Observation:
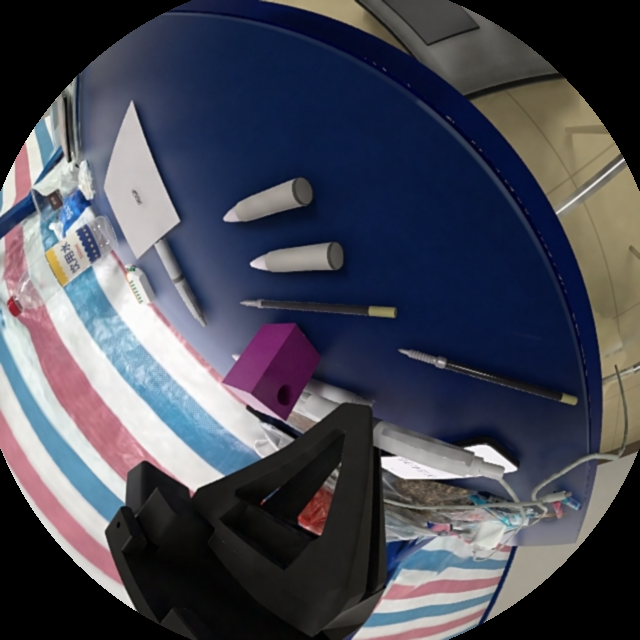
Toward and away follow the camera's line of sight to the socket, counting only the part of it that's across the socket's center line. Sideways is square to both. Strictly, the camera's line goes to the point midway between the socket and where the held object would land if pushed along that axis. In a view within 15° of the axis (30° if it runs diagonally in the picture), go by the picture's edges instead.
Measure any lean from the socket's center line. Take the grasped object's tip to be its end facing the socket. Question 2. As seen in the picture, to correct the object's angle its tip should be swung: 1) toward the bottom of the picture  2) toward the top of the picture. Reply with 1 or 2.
1

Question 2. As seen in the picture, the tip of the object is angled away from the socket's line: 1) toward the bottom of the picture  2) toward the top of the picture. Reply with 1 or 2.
2

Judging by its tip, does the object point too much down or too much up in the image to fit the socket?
up

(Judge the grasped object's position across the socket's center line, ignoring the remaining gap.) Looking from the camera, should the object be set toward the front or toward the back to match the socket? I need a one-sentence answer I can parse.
It should be set toward the front.

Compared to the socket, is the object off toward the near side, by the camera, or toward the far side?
Toward the far side, 1.9 mm.

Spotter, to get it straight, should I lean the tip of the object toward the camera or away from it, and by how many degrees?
Toward the camera, 3°

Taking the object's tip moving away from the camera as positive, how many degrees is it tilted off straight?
3°

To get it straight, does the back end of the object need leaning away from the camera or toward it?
Away from the camera
